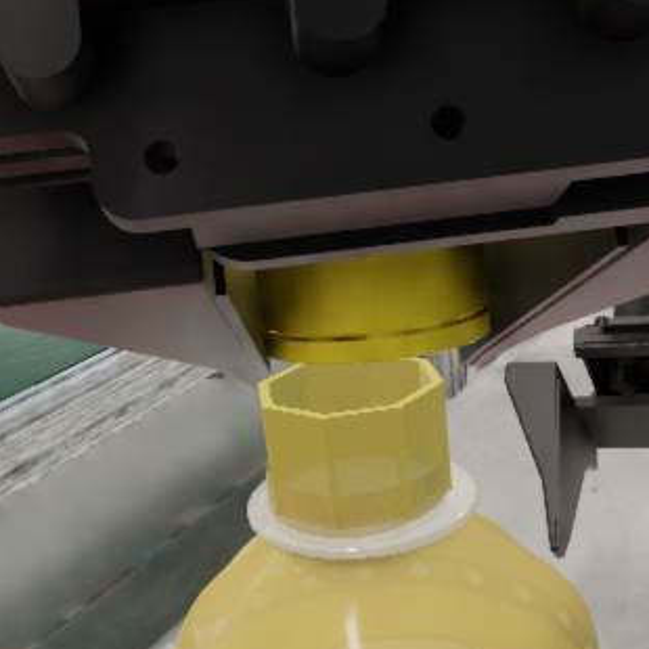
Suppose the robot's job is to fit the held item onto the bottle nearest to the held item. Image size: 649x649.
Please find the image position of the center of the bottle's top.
(347, 382)
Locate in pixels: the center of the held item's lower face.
(375, 338)
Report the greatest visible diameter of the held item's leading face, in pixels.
228 px
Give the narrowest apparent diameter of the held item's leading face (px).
44 px
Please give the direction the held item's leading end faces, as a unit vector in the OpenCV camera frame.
[0.12, 0.97, 0.22]
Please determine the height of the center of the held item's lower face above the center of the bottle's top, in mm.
4.5 mm
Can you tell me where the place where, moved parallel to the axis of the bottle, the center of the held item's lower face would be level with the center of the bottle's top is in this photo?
(378, 368)
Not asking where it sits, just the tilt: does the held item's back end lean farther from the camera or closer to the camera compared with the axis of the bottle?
farther
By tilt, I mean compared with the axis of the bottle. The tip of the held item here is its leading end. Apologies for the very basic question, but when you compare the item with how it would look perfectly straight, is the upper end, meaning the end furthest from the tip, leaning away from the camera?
Yes
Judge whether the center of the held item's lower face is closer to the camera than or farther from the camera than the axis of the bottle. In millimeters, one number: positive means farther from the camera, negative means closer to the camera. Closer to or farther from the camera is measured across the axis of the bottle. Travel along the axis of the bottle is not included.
4.5
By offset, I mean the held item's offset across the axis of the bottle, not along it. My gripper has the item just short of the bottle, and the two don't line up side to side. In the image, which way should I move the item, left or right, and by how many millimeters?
Left, 4.4 mm
